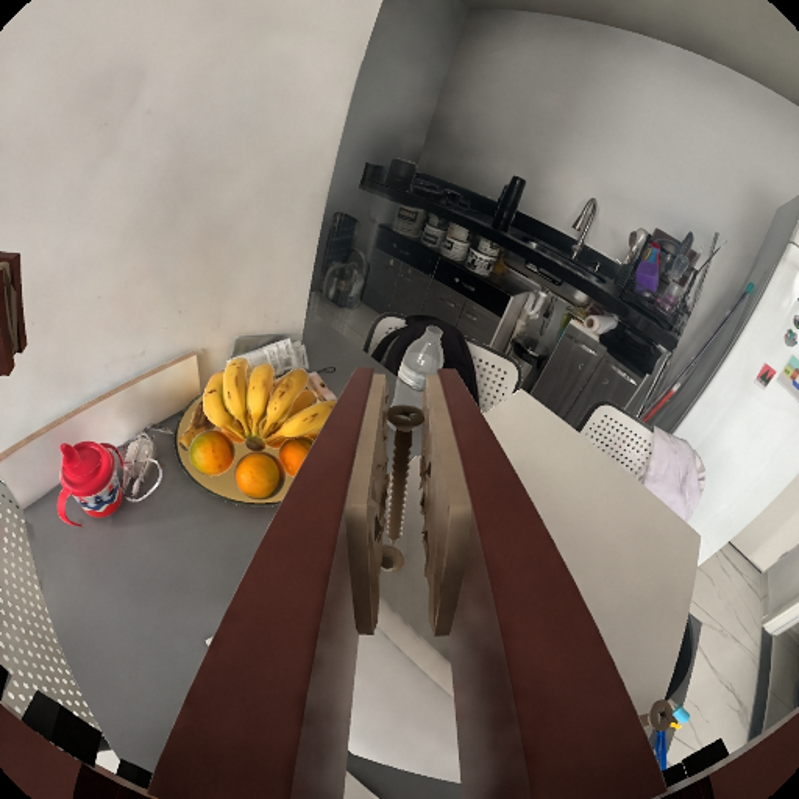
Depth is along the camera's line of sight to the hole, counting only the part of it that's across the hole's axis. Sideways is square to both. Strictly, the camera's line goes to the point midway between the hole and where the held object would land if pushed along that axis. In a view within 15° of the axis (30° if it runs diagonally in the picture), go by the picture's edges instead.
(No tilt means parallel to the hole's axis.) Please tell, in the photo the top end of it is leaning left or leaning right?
left

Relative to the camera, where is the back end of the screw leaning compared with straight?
Away from the camera

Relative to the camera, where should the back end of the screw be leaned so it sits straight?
Toward the camera

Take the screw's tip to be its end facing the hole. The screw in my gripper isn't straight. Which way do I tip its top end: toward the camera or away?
Toward the camera.

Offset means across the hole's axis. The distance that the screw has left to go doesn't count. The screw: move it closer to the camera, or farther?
Closer
